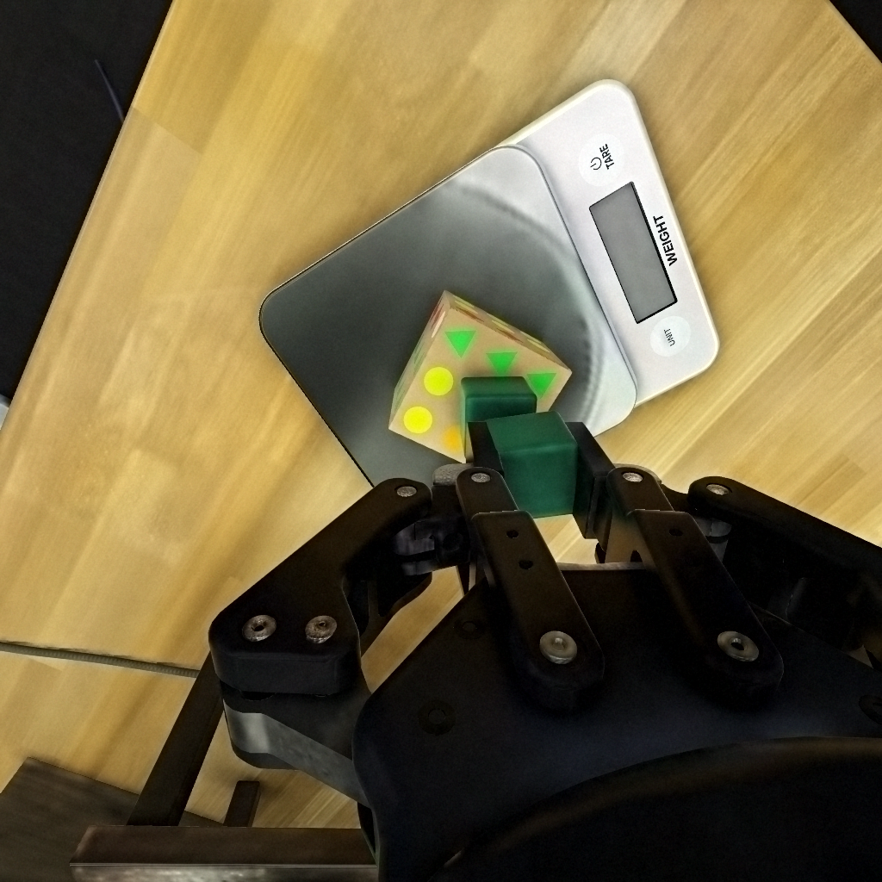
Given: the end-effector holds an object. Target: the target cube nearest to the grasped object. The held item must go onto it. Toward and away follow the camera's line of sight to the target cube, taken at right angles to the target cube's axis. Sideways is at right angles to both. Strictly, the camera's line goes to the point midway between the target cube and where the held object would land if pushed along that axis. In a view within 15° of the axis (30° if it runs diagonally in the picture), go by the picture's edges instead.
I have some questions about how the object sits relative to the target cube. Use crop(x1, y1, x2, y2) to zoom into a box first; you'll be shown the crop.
crop(410, 350, 570, 510)
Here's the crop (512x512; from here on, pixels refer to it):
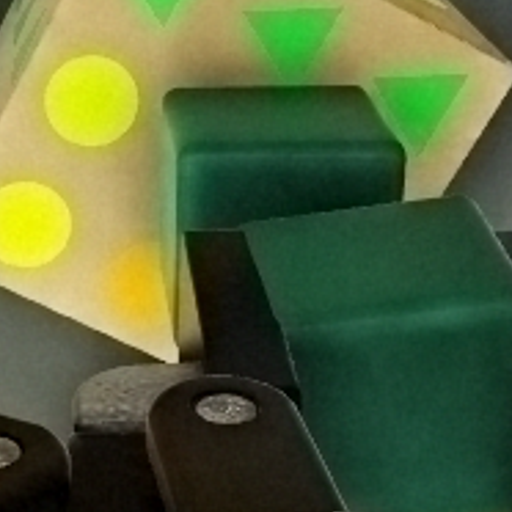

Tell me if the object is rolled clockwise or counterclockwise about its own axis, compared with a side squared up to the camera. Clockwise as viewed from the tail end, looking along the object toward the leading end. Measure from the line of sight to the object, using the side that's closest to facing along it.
Clockwise

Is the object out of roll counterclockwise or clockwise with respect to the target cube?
Counterclockwise

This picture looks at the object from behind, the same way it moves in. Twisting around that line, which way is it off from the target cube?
Counterclockwise.

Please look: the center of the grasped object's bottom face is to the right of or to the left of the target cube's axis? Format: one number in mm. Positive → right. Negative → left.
4.5

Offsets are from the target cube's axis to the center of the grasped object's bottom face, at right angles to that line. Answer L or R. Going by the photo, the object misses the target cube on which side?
R

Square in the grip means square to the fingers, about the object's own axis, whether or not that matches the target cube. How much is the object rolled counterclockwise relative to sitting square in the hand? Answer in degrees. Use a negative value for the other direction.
8

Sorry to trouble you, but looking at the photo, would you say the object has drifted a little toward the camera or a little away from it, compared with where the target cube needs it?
away

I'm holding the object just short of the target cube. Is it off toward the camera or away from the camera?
It's off away from the camera.

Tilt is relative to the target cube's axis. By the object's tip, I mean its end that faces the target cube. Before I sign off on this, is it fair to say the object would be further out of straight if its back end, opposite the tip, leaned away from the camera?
Yes

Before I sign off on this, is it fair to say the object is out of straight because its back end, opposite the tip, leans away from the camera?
Yes

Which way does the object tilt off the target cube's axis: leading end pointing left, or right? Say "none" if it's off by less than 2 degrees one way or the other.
none

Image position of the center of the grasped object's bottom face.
(358, 311)

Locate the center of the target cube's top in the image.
(289, 255)

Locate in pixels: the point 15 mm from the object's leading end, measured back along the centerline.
(383, 378)

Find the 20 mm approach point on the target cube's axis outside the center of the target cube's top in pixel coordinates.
(318, 329)

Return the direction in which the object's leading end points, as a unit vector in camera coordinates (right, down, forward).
[-0.02, -0.43, 0.90]

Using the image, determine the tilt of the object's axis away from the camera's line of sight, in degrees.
28

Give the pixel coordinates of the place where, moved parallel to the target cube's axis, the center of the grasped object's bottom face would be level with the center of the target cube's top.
(341, 273)

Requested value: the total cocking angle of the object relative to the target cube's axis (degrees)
2
